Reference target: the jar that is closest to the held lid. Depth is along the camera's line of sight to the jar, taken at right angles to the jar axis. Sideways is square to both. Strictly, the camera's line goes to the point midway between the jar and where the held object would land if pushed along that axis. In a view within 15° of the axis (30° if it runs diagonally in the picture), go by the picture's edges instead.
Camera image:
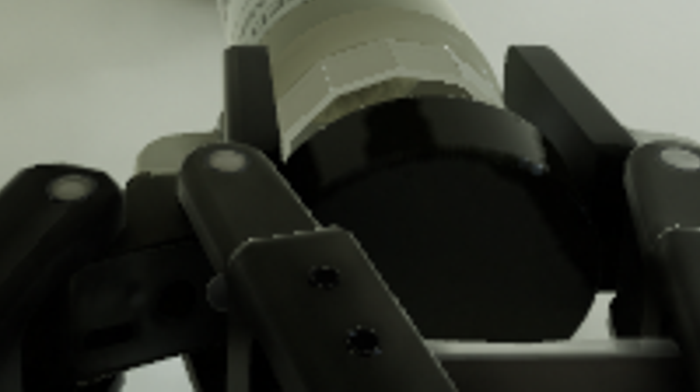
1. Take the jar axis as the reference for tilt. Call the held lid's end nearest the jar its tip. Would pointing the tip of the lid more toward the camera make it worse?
Yes
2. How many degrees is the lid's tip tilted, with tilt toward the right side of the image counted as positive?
5°
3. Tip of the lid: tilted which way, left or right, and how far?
5° to the right
